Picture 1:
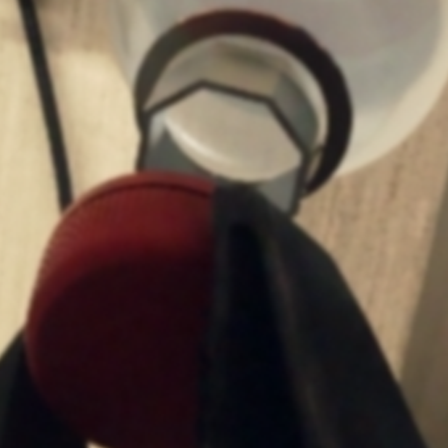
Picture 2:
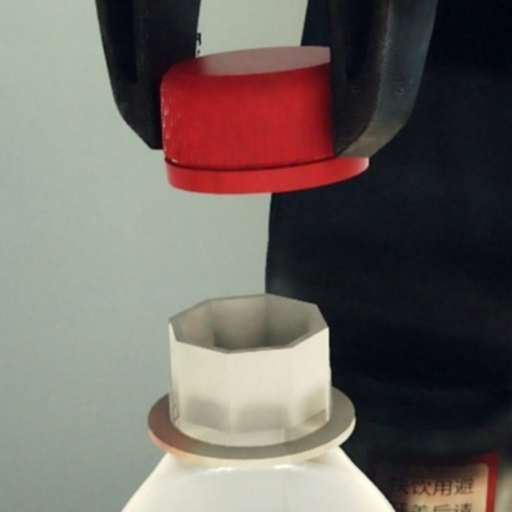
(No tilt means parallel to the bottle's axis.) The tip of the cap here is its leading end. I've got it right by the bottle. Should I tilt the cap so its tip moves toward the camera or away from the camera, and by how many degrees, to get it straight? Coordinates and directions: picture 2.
Tip away from the camera, 6°

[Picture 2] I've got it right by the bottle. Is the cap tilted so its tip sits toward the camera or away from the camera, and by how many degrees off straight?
Tip toward the camera, 6°

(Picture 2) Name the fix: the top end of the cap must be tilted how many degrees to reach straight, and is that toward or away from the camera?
6 degrees toward the camera

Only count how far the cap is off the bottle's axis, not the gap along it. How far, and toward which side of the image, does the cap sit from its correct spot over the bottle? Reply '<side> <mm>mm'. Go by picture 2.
right 4.0mm

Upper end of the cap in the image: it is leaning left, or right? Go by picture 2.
left

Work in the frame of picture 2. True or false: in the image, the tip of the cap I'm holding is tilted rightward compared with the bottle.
True

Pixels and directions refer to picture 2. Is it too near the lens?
Yes

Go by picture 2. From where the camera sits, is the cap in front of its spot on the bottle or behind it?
in front
